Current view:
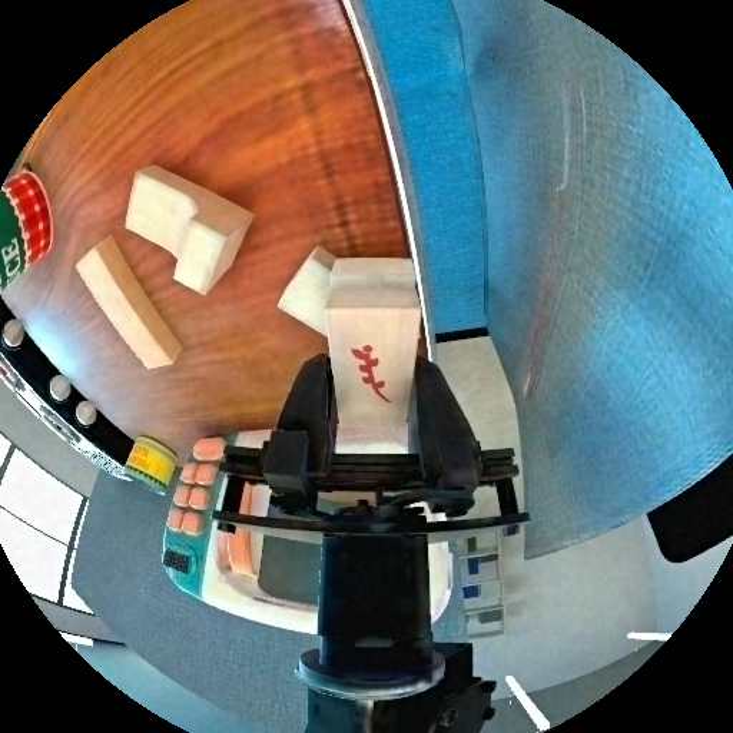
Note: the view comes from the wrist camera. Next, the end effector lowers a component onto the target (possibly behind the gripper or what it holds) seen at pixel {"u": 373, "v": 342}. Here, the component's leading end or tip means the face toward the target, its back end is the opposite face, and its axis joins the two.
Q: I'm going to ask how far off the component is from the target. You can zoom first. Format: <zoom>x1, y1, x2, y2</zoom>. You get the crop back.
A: <zoom>240, 200, 500, 460</zoom>
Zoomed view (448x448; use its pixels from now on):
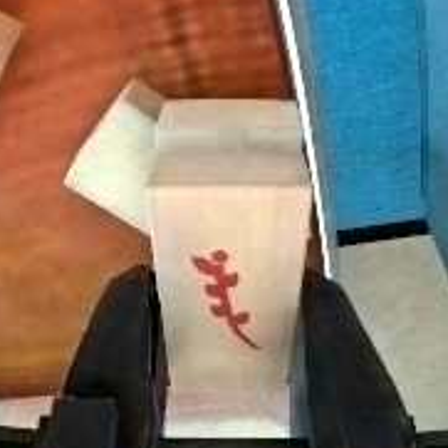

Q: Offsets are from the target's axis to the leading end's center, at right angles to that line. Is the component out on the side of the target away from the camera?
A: Yes

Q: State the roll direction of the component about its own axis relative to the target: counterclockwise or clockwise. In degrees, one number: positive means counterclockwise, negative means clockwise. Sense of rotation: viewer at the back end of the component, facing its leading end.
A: 0

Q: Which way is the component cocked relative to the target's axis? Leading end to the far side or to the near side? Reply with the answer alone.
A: Far side

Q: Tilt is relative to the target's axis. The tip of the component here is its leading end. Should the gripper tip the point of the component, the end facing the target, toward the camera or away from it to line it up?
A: Toward the camera

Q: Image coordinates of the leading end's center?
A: [229, 267]

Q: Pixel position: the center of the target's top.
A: [229, 246]

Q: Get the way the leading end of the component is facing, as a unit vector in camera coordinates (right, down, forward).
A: [0.02, -0.67, 0.74]

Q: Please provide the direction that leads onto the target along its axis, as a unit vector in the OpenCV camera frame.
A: [0.04, -0.72, 0.69]

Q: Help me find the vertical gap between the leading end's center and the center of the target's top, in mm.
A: 3.2

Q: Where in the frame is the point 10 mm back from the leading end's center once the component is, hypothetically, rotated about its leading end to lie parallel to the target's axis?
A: [228, 299]

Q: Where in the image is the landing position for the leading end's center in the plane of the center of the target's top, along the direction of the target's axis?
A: [229, 258]

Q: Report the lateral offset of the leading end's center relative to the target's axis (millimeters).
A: 3.9
